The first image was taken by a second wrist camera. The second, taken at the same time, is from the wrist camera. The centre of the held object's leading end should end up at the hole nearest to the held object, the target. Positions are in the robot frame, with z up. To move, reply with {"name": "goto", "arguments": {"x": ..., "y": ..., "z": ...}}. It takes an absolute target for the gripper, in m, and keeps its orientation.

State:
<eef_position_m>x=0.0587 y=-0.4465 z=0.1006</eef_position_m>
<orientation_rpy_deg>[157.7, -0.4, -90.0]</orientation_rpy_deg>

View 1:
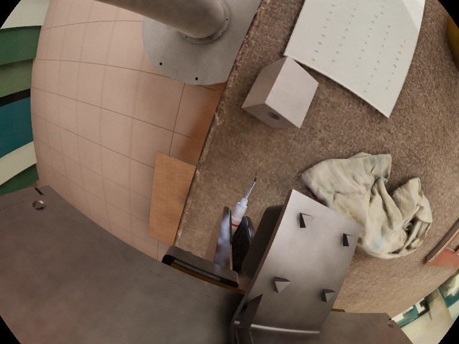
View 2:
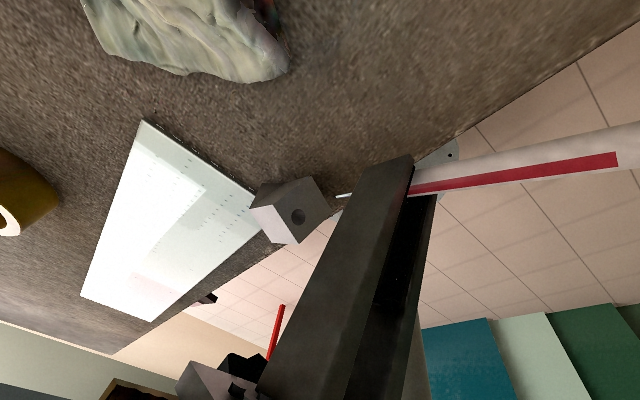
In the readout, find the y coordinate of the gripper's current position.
-0.4465 m

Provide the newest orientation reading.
[157.7, -0.4, -90.0]

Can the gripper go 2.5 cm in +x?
{"name": "goto", "arguments": {"x": 0.0837, "y": -0.4465, "z": 0.1006}}
